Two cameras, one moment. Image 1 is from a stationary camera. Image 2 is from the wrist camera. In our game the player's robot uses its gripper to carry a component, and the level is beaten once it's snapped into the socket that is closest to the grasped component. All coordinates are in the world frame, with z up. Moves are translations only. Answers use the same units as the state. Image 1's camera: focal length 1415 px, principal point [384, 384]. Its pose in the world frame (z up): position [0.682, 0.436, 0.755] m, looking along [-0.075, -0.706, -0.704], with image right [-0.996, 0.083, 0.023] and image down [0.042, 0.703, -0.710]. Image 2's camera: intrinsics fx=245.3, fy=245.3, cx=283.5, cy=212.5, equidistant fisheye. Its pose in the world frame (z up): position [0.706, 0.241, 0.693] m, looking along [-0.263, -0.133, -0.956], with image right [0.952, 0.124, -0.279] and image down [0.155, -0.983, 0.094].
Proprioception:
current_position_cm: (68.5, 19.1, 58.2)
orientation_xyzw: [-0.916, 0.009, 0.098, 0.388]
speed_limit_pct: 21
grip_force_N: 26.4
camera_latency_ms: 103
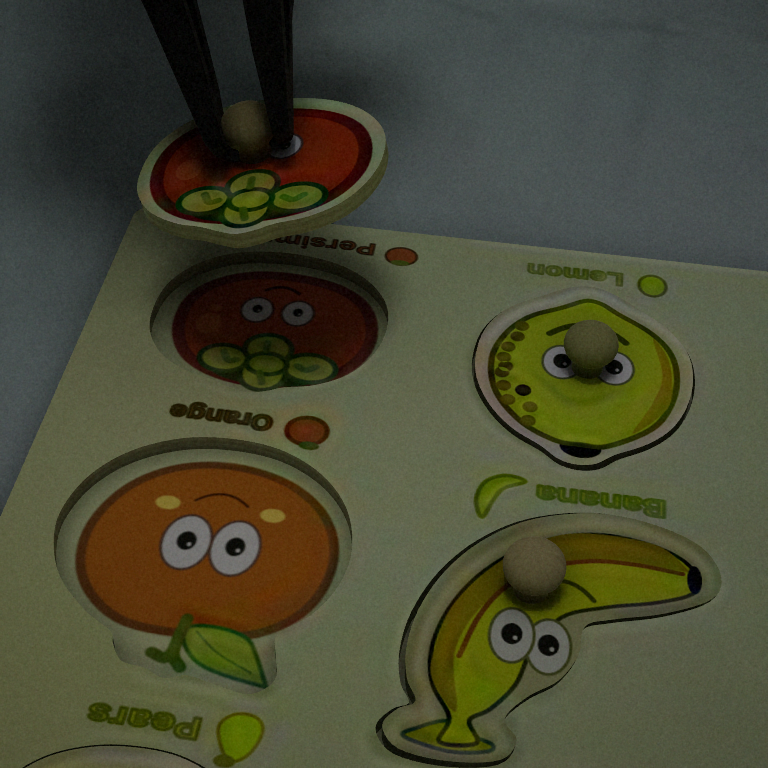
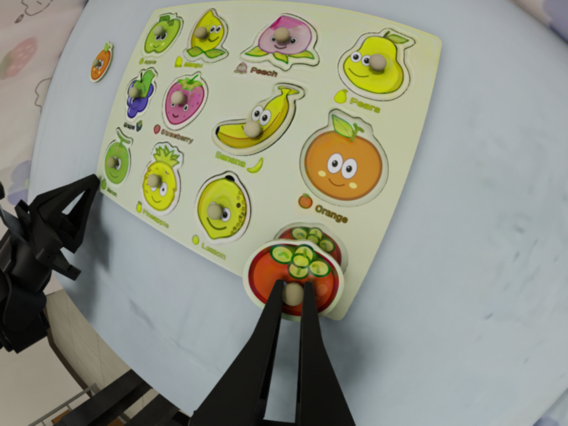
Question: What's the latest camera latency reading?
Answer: 103 ms

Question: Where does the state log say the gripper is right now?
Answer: (68.5, 19.1, 58.2)
